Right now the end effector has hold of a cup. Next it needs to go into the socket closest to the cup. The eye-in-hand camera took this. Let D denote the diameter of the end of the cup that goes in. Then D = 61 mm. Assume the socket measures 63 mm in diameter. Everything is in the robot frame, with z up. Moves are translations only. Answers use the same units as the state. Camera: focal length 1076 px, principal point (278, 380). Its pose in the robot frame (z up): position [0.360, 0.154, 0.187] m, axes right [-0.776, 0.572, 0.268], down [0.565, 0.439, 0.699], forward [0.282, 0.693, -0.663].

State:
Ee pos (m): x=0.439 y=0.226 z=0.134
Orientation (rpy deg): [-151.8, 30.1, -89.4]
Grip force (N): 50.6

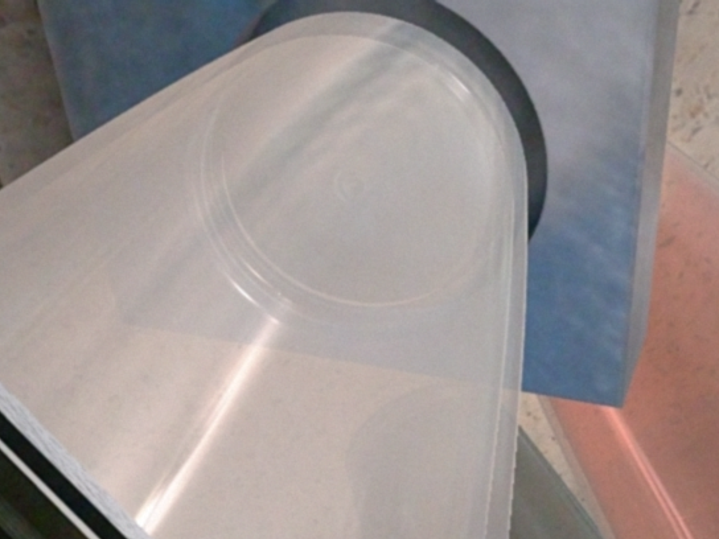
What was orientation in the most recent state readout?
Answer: [-151.8, 30.1, -89.4]
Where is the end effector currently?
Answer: x=0.439 y=0.226 z=0.134
